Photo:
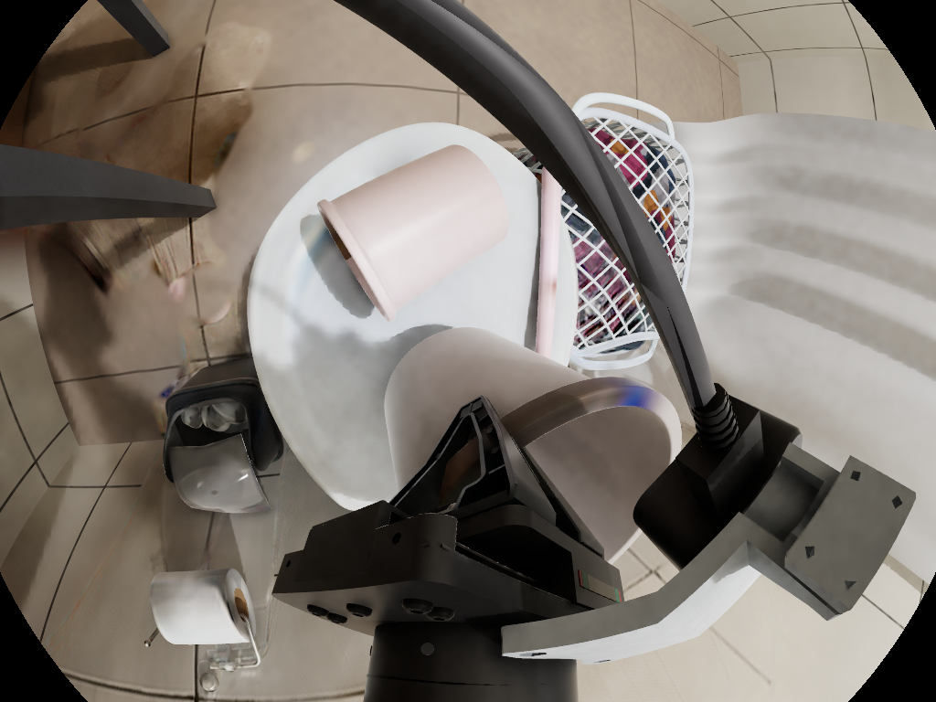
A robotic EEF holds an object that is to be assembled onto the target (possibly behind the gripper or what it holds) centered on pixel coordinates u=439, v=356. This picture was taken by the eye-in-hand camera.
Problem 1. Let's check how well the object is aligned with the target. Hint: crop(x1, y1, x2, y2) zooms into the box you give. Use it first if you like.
crop(170, 140, 630, 600)
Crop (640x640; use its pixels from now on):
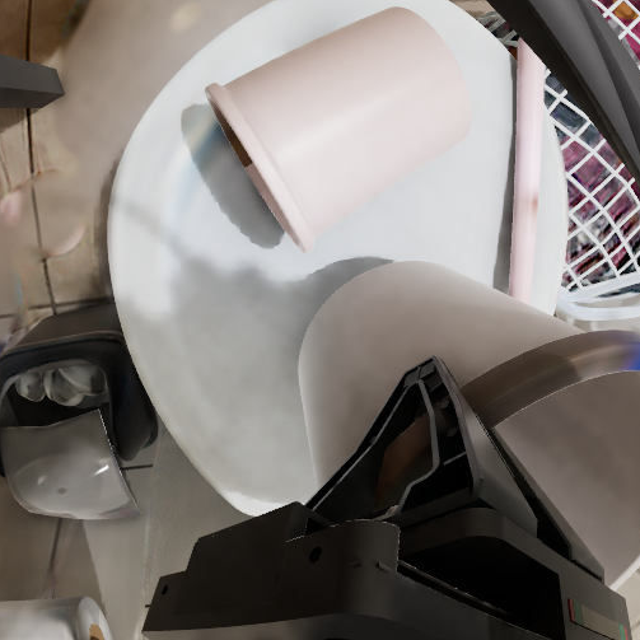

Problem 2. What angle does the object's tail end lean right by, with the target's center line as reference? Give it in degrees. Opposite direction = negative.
-1

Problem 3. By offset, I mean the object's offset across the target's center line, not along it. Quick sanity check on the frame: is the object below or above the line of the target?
Below

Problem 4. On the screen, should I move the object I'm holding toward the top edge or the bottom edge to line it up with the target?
top

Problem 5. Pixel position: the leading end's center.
(401, 360)

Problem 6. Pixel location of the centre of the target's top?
(374, 302)

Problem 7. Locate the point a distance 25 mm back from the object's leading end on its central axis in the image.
(415, 378)

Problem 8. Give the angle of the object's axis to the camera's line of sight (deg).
35

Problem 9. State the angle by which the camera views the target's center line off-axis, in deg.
28

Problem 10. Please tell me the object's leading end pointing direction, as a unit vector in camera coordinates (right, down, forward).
[-0.37, -0.35, 0.86]

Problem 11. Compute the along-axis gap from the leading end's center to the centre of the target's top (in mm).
55.3

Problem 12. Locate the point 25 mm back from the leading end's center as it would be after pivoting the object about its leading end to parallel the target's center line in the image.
(415, 378)

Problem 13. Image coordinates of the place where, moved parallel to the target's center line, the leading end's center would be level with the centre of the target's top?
(374, 327)

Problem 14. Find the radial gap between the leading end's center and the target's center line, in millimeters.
20.1
